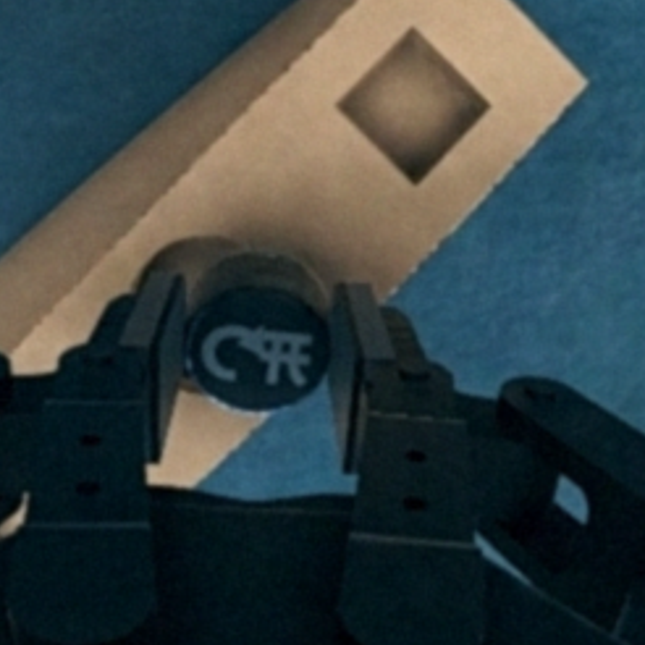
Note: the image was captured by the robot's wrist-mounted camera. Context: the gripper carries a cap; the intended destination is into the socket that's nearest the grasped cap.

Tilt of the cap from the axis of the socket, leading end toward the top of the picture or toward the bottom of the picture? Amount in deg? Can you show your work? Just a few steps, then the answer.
Leading end at [258, 312]
10 mm back along its center line: [257, 334]
If it were straight, that would be at [257, 320]
The difference has a component of 14.1 px toward the bottom of the picture
At about 4.81 px/mm, that's 14.1 / 4.81 = 2.9 mm
Its tail end leans asin(2.9 / 10) = 17° that way, so its leading end points toward the top of the picture
Final answer: 17° up
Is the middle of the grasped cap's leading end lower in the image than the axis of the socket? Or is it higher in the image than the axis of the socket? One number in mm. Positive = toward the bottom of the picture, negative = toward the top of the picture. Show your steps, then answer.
Leading end at [258, 312], socket at [206, 316]
Gap along the axis ≈ 5.1 mm
Pushed straight in, it lands at [258, 308]
Its miss has a component of 7.8 px toward the top of the picture
Scale that way ≈ 4.43 px/mm
Offset = 7.8 / 4.43 = 1.8 mm
Final answer: -1.8
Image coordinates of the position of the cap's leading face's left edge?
[187, 311]
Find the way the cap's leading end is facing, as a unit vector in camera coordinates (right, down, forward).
[0.01, -0.28, 0.96]
